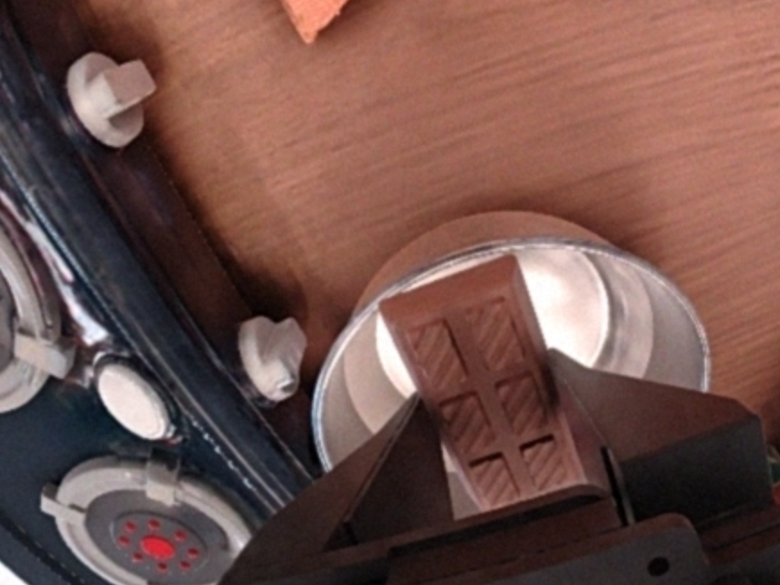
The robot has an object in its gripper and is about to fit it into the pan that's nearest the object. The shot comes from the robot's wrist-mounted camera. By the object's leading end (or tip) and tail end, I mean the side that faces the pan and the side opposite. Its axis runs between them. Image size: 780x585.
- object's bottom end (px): (489, 387)
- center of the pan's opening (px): (521, 427)
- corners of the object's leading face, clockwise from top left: (375, 301), (514, 250), (582, 456), (469, 494)
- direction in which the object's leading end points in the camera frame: [-0.13, -0.46, 0.88]
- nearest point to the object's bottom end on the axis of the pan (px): (525, 441)
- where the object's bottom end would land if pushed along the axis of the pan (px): (486, 374)
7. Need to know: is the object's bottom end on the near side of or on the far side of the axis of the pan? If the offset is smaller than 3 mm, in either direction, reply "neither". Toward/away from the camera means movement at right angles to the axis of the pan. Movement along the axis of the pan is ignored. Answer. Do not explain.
near side
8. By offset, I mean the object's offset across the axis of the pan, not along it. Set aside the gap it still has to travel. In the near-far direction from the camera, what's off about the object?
It's too near the camera.
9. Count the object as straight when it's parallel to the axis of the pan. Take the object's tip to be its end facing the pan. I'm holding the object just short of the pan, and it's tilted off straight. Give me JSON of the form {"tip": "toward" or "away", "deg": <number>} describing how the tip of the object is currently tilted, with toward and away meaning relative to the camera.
{"tip": "away", "deg": 6}
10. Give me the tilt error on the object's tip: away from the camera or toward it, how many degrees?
Away from the camera, 6°
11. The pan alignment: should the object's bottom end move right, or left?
right
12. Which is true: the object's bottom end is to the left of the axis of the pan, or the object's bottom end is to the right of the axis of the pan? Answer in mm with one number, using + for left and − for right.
6
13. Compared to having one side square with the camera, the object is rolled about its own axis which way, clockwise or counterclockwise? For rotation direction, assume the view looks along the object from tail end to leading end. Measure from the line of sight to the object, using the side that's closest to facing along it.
counterclockwise
